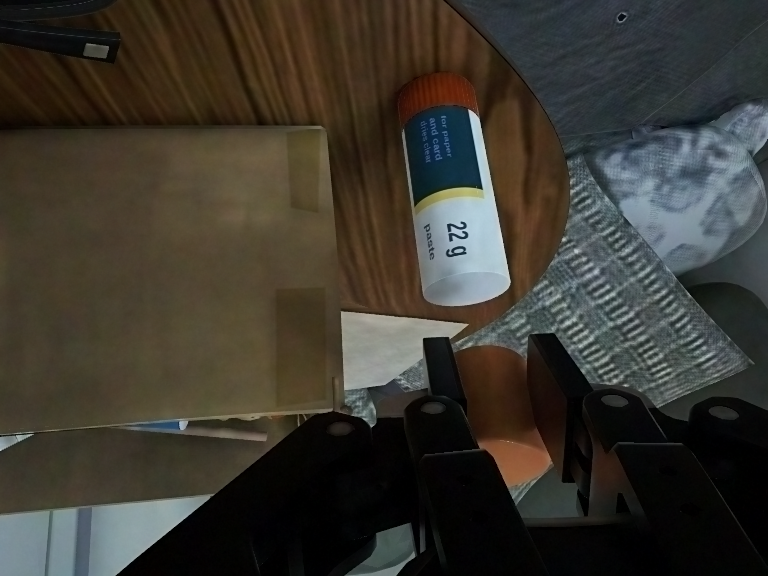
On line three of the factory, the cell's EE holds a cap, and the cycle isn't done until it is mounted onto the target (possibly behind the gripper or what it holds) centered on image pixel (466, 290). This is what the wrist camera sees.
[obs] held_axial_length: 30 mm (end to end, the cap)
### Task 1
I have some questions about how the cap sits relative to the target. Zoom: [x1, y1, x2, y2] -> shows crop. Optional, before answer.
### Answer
[350, 190, 680, 520]
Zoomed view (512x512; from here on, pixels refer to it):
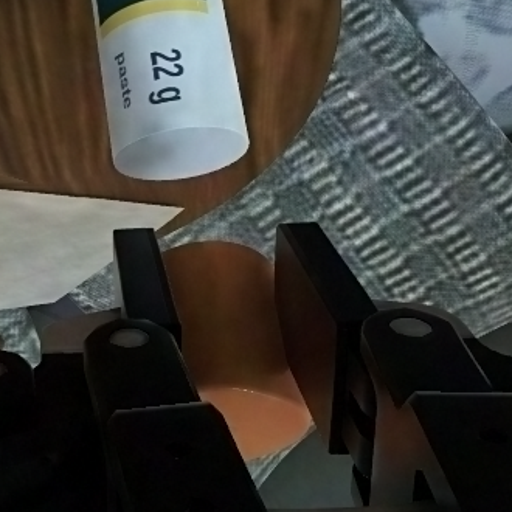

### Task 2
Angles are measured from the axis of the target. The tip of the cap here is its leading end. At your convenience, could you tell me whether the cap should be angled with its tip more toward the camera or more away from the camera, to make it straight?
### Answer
Toward

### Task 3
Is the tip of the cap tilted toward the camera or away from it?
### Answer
away

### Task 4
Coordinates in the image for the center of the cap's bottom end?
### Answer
(201, 287)

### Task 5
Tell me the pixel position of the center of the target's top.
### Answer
(181, 155)

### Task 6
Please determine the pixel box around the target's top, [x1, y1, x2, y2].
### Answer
[114, 126, 249, 180]

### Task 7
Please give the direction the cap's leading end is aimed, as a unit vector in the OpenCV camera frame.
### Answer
[-0.03, -0.71, 0.71]

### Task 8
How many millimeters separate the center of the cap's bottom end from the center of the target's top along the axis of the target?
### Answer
27 mm

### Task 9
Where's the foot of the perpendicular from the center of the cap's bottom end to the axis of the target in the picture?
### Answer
(201, 286)

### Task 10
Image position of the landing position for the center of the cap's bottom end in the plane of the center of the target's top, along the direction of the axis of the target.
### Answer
(181, 156)

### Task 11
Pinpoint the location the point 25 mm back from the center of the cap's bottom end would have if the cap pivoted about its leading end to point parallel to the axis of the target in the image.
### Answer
(223, 424)
